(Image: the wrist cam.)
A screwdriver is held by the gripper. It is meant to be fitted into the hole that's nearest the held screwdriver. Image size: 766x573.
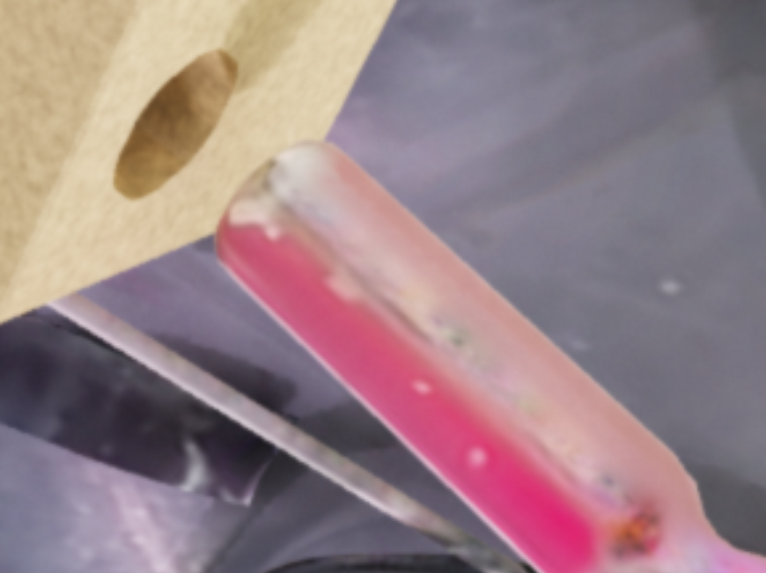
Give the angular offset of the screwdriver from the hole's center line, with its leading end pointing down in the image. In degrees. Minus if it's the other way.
-6
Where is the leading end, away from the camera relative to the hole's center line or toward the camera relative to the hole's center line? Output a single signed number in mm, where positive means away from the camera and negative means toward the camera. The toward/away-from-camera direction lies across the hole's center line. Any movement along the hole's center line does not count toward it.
5.0
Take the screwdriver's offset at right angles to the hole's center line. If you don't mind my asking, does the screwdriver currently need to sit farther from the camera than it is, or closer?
closer
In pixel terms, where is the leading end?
[254, 183]
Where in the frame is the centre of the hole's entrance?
[177, 125]
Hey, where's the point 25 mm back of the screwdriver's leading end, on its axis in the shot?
[436, 354]
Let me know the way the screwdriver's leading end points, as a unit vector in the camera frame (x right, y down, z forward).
[-0.71, -0.64, 0.29]
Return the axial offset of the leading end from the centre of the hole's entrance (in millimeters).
8.2
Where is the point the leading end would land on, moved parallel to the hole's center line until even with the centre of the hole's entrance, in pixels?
[192, 136]
